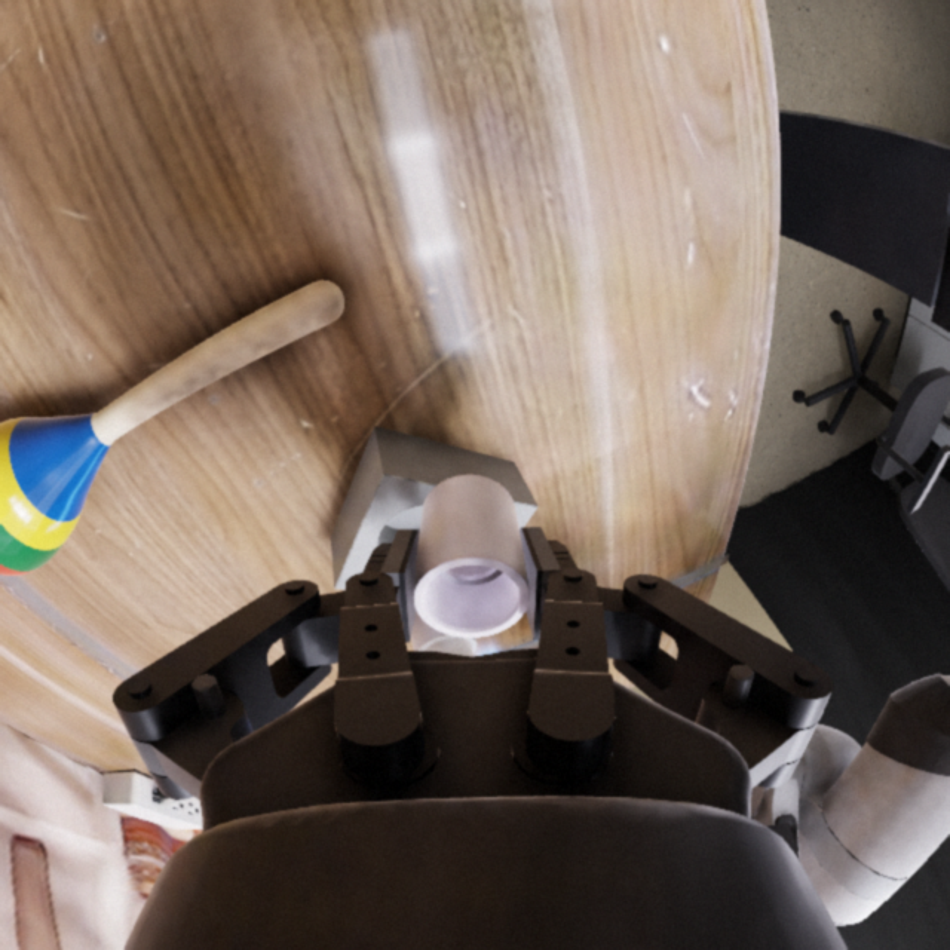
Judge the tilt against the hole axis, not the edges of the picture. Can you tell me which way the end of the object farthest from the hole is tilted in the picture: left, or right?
Left

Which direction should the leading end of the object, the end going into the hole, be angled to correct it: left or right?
left

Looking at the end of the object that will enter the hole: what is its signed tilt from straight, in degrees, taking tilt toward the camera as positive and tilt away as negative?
-11°

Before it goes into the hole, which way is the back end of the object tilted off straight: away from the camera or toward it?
The back end is tilted 11° toward the camera.

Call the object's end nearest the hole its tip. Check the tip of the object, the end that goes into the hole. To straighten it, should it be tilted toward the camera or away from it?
Toward the camera

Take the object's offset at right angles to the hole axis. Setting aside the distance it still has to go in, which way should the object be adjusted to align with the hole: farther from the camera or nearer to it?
Farther

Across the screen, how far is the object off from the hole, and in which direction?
19.4 mm to the right

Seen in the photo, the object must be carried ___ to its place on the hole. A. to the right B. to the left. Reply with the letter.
B
